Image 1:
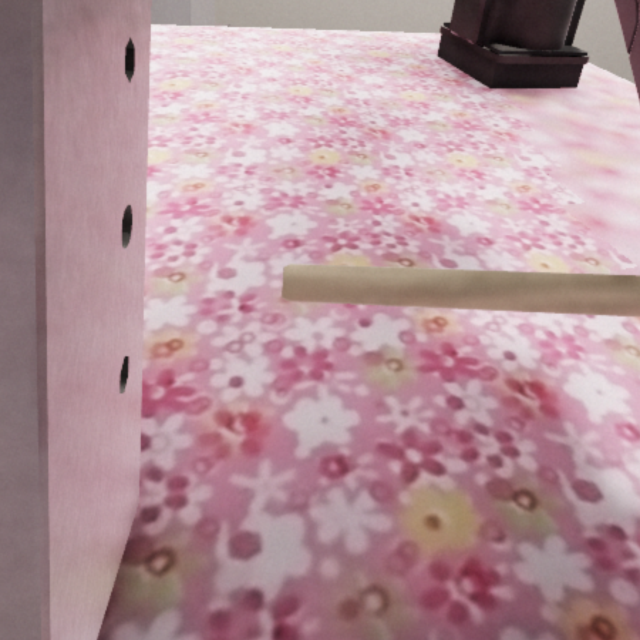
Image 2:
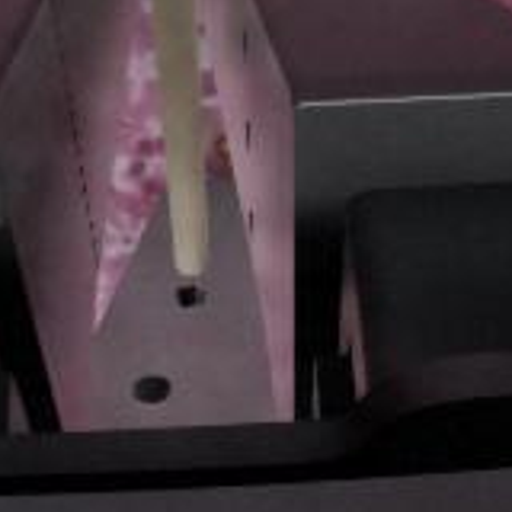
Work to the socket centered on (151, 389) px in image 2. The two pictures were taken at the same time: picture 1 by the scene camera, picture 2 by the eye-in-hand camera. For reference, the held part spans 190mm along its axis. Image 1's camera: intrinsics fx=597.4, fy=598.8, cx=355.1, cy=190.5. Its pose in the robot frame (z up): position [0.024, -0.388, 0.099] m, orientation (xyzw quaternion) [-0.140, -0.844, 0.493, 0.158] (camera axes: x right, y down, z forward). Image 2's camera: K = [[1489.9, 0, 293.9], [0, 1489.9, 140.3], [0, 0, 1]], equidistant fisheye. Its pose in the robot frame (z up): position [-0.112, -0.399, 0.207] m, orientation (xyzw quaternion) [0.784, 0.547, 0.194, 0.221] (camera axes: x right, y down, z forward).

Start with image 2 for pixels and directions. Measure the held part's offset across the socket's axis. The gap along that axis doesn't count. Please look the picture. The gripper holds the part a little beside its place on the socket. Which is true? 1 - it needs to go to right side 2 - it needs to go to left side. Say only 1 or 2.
2
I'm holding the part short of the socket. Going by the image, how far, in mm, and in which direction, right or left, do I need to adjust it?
7 mm, left
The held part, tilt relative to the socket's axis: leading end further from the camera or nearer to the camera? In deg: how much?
1° further
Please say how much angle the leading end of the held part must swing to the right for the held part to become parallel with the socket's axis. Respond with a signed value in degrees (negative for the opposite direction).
0
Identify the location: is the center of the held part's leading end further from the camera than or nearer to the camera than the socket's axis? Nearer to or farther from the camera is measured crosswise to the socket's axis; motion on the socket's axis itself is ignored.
Further
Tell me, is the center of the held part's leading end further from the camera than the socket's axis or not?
Yes
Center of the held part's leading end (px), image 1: (282, 282)
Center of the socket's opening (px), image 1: (127, 226)
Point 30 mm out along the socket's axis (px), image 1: (361, 240)
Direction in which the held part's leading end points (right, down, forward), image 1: [-0.99, -0.06, -0.13]
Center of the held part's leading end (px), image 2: (192, 266)
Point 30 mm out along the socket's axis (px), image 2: (131, 217)
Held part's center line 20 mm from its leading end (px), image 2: (183, 142)
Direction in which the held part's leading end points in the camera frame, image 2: [0.01, 0.82, 0.57]
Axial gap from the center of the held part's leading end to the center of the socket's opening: 20 mm
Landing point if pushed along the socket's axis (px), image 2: (201, 376)
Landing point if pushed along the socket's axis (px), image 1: (113, 274)
